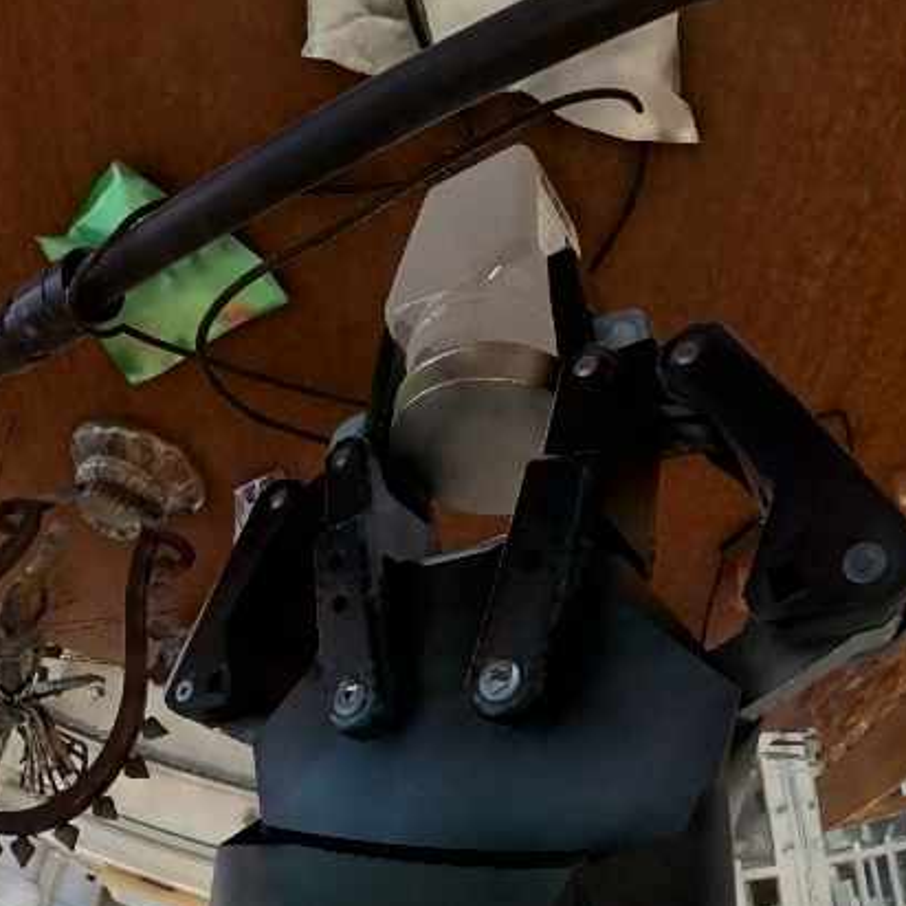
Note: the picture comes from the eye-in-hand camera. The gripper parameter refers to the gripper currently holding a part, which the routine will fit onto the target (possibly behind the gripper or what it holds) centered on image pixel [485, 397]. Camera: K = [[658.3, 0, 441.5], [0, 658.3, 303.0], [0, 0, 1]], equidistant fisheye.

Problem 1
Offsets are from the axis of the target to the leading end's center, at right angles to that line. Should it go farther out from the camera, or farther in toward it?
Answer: Farther in toward the camera, 2.8 mm.
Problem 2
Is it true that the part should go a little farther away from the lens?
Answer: No
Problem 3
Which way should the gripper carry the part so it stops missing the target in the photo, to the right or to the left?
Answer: It should carry it to the left.
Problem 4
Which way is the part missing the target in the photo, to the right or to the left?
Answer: It's missing it to the right.
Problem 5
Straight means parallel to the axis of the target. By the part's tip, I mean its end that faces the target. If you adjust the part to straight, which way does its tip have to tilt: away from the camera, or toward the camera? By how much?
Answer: Away from the camera, 6 degrees
